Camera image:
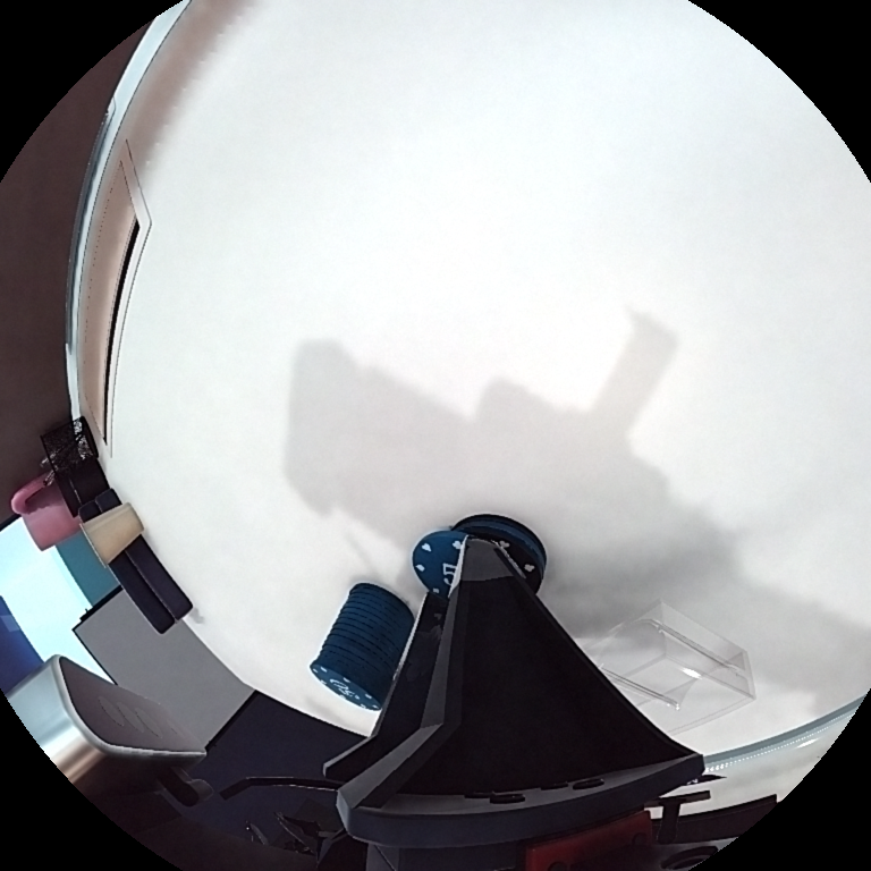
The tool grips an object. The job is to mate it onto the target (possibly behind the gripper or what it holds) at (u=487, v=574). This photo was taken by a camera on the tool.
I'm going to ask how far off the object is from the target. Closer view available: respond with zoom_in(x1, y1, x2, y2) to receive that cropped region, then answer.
zoom_in(360, 470, 600, 710)
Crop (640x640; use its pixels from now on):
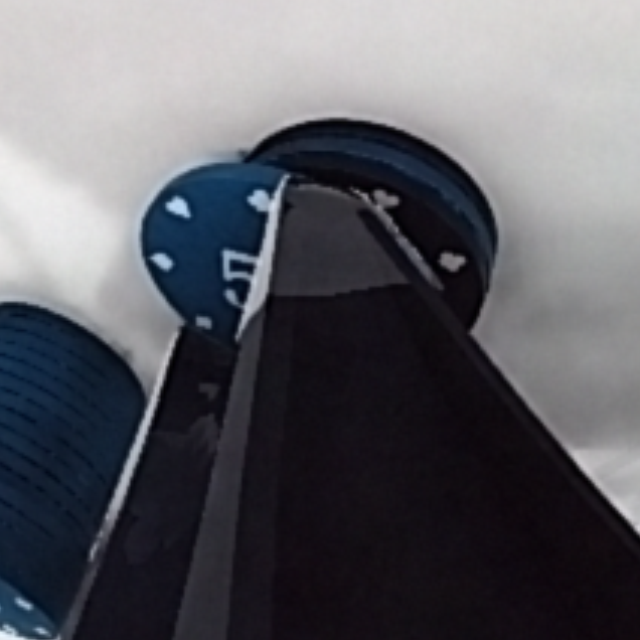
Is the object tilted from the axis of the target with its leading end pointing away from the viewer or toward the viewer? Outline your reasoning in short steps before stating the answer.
Leading end at (282, 273)
10 mm back along its center line: (251, 330)
If it were straight, that would be at (255, 328)
The difference has a component of 2.9 px away from the viewer
At about 4.74 px/mm, that's 2.9 / 4.74 = 0.6 mm
Its tail end leans asin(0.6 / 10) = 3° that way, so its leading end points toward the viewer
Answer: Toward
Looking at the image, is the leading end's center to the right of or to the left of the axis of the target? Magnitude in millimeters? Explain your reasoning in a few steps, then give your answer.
Leading end at (282, 273), target at (339, 278)
Gap along the axis ≈ 3.9 mm
Pushed straight on, it lands at (291, 253)
Its miss has a component of 54.2 px to the left
Scale that way ≈ 7.47 px/mm
Offset = 54.2 / 7.47 = 7.3 mm
Answer: 7.3 mm left
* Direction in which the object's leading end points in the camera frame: [0.43, -0.44, 0.79]
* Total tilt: 4°
